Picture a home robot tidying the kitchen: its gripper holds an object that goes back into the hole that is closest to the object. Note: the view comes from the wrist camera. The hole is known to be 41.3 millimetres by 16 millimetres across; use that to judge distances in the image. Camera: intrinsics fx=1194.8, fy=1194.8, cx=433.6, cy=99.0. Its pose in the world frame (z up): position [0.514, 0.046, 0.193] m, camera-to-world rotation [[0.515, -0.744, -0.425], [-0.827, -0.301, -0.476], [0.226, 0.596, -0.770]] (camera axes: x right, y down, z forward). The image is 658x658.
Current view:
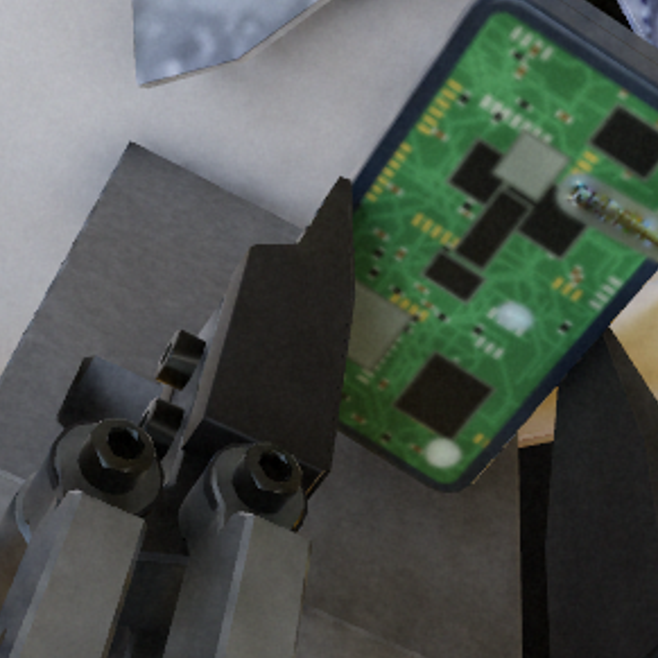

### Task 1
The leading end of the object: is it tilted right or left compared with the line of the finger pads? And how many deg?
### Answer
0°

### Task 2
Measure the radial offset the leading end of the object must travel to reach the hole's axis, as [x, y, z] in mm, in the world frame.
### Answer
[0.0, 17.0, -5.2]

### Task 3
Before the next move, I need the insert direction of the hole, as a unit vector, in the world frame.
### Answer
[-1.00, 0.00, 0.00]

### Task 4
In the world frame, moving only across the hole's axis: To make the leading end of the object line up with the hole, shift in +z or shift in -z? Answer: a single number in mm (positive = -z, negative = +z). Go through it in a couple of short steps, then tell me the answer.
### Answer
Move right ≈ -16.9 mm, along [0.00, -0.82, 0.57]
Move away from the camera ≈ -5.4 mm, along [0.00, -0.57, -0.82]
z: -16.9 × 0.57 + -5.4 × -0.82 = -5.2 mm
=> 5.2

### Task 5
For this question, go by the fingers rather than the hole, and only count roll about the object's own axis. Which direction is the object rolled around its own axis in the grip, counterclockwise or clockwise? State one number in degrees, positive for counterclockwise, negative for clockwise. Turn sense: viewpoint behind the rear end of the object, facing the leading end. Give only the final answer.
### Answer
-10

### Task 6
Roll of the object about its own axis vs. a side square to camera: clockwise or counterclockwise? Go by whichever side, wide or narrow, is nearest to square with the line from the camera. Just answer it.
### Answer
Counterclockwise

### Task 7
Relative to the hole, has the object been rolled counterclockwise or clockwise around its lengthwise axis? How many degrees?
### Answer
Clockwise, 9°

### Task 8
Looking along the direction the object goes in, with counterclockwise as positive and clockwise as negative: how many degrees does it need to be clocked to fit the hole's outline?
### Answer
9°

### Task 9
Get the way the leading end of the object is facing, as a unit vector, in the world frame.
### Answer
[-1.00, 0.00, 0.01]
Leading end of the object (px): (353, 407)
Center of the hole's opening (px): (192, 441)
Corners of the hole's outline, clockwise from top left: (86, 351), (315, 458), (300, 535), (53, 422)
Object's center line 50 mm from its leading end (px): (534, 170)
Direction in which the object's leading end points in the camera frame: [-0.52, 0.75, 0.42]
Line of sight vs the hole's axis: 46°
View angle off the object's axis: 51°
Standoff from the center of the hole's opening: 19.7 mm
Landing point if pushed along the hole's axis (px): (292, 485)
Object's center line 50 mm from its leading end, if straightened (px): (533, 171)
